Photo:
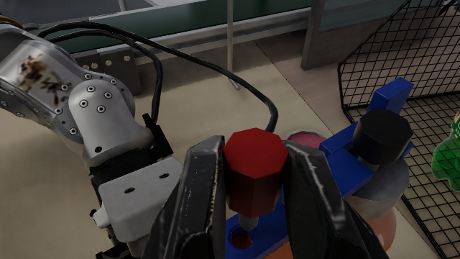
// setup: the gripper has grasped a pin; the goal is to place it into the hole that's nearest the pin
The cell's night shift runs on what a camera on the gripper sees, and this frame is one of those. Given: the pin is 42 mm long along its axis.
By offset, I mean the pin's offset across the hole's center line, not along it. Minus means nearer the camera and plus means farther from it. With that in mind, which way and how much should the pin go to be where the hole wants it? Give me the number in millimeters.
-2 mm

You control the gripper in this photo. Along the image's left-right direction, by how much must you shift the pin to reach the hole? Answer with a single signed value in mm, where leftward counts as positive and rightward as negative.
+2 mm

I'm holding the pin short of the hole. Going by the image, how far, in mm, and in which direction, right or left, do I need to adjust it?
2 mm, left

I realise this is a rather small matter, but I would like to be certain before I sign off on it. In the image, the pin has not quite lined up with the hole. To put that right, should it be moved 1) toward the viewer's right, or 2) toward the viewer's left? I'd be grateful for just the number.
2
